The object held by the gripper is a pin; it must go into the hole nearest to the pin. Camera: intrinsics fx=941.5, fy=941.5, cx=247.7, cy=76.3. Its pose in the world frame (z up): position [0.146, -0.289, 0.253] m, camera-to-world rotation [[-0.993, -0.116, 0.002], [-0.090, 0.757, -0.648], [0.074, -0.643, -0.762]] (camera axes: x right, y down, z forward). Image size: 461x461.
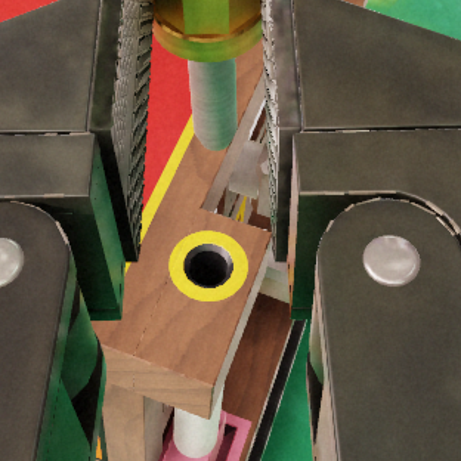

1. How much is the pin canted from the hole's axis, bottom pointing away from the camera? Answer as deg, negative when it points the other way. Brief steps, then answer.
Bottom at [216, 140]
20 mm back along its center line: [210, 42]
If it were straight, that would be at [223, 43]
The difference has a component of 0.2 px farther from the camera
At about 6.02 px/mm, that's 0.2 / 6.02 = 0.0 mm
Its tail end leans asin(0.0 / 20) = 0° that way
Answer: 0
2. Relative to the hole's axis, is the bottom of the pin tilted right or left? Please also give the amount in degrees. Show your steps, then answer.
Bottom at [216, 140]
20 mm back along its center line: [210, 42]
If it were straight, that would be at [223, 43]
The difference has a component of 13.2 px left
At about 8.12 px/mm, that's 13.2 / 8.12 = 1.6 mm
Its tail end leans asin(1.6 / 20) = 5° that way, so its bottom points right
Answer: right, 5°
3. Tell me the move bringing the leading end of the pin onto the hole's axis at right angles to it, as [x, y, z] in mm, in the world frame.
[-0.5, 1.6, 0.0]
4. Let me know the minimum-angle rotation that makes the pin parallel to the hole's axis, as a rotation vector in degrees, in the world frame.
[0, -5, 0]
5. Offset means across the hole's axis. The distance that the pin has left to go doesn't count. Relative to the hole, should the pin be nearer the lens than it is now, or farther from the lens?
Nearer
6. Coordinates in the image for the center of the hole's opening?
[208, 265]
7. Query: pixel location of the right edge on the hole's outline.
[230, 267]
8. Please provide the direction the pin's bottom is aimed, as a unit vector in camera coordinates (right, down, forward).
[0.01, 0.65, 0.76]
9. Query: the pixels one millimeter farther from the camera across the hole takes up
5.4
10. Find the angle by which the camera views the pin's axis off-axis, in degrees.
37°
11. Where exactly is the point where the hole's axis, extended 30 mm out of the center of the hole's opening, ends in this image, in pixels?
[217, 160]
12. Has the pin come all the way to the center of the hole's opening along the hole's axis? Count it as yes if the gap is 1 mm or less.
no
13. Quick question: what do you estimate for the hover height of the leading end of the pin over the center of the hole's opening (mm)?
32.6 mm
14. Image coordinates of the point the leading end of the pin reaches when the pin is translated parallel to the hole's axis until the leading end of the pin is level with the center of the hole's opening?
[206, 256]
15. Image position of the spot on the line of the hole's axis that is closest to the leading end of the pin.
[218, 149]
